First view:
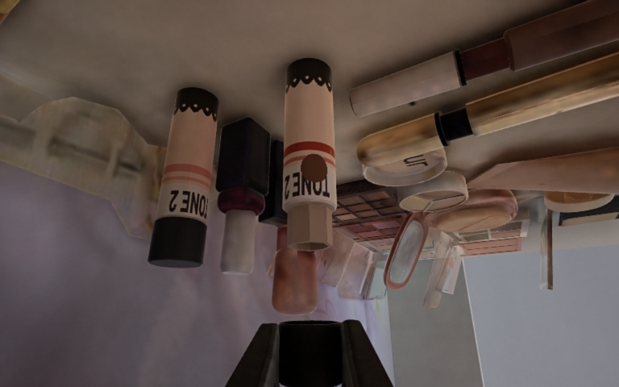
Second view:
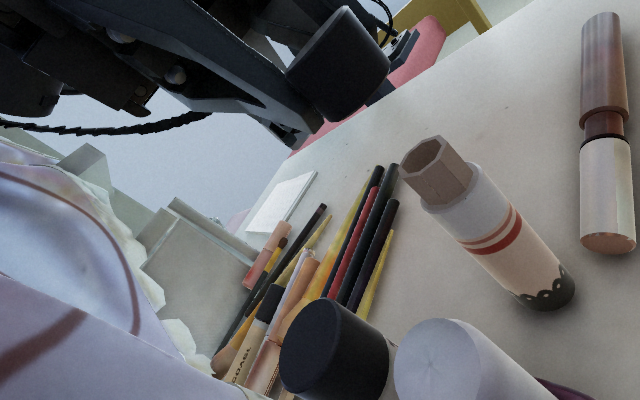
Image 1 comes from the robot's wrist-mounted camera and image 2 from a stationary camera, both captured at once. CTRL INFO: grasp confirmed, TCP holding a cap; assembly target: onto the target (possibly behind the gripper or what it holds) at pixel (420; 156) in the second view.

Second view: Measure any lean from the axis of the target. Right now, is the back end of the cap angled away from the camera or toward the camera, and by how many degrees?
Toward the camera, 4 degrees
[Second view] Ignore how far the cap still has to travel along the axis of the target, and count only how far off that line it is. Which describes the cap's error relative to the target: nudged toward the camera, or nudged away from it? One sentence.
It's nudged away from the camera.
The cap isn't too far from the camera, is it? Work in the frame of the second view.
Yes, it is.
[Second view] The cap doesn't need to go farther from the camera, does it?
No, it doesn't.
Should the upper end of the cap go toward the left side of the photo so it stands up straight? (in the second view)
Yes
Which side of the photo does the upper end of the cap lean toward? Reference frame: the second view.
The right.
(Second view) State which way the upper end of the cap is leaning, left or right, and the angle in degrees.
Right, 2 degrees
